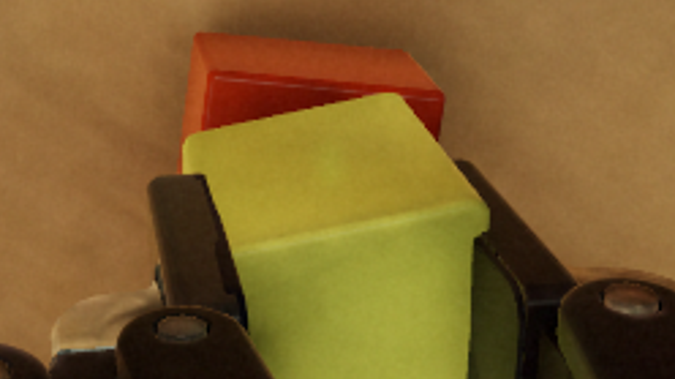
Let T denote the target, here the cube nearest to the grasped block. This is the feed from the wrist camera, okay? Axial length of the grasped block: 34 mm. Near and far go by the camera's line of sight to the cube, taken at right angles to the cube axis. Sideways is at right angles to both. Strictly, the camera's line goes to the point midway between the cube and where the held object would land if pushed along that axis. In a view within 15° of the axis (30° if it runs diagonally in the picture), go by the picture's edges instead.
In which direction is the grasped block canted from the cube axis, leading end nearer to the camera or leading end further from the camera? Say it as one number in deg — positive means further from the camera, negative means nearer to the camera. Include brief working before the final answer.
If it were straight, the grasped block would be seen about 20° from end-on
It's seen about 28° from end-on
Its rear end leans 28 - 20 = 8° further from the camera, so its leading end points nearer to the camera
Answer: -8
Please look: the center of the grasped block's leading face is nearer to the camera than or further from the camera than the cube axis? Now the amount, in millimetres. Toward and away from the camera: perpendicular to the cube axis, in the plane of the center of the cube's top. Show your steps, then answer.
Leading end at [289, 210], cube at [311, 195]
Gap along the axis ≈ 9.6 mm
Pushed straight on, it lands at [279, 188]
Its miss has a component of 19.3 px nearer to the camera
Scale that way ≈ 6.86 px/mm
Offset = 19.3 / 6.86 = 2.8 mm
Answer: 2.8 mm nearer
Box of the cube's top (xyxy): [180, 71, 449, 314]
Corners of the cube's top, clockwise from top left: [206, 71], [449, 92], [413, 314], [180, 293]
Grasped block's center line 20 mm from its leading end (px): [322, 282]
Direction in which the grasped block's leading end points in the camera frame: [0.00, -0.35, 0.94]
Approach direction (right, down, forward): [0.06, -0.24, 0.97]
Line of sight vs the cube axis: 20°
